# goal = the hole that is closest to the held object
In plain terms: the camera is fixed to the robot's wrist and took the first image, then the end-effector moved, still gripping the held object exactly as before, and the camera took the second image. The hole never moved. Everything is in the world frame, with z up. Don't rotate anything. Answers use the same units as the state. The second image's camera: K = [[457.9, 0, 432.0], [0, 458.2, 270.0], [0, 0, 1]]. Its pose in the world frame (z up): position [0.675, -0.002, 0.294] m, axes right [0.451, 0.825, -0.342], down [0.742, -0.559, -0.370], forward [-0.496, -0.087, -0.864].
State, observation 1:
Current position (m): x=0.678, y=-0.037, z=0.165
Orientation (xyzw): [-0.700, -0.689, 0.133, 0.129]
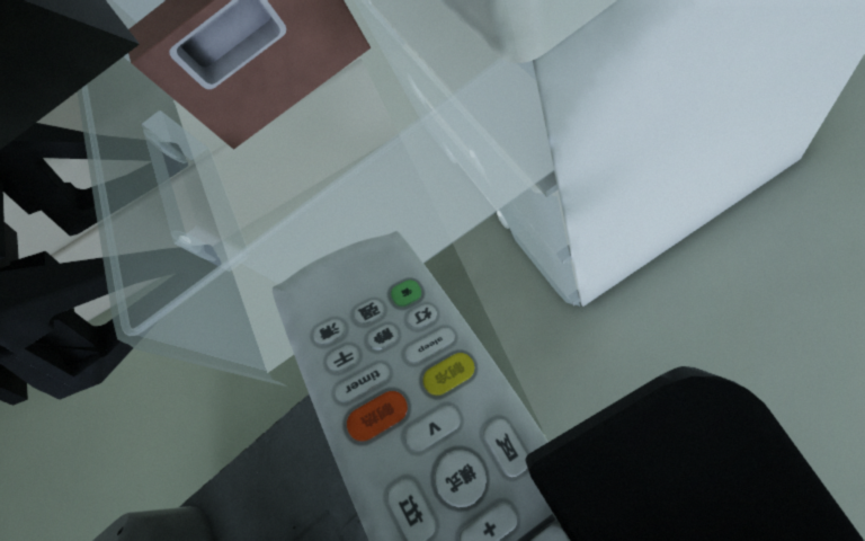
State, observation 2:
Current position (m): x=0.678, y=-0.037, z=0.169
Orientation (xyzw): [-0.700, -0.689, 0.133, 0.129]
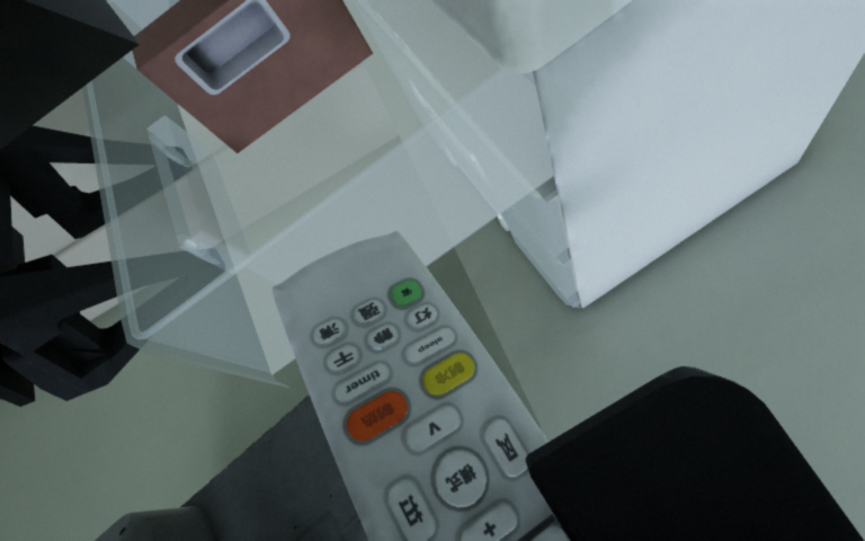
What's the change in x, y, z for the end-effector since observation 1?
x=0.000, y=0.000, z=0.004
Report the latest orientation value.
[-0.700, -0.689, 0.133, 0.129]
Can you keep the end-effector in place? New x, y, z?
x=0.678, y=-0.037, z=0.169
